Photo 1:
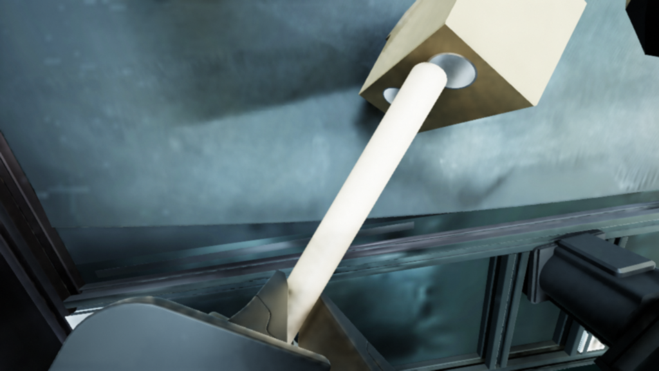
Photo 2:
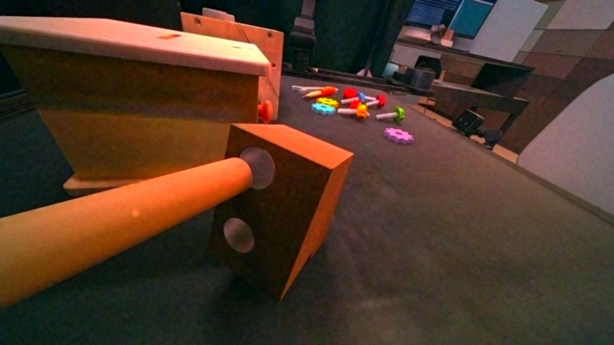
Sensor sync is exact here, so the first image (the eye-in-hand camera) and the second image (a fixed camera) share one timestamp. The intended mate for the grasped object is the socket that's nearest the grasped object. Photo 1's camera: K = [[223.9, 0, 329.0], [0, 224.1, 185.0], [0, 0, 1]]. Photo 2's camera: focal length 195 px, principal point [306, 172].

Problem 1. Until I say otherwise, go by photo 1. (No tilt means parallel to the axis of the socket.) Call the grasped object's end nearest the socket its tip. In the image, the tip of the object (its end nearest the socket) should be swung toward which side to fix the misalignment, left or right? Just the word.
left

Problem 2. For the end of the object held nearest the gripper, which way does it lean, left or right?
left

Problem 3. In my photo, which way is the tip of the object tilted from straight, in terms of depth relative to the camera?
Toward the camera

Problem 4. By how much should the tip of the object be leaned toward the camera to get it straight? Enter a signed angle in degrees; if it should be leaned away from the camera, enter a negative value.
-4°

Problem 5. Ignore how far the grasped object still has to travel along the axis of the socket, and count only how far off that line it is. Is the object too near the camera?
No

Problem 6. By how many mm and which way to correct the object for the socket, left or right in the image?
6.4 mm right
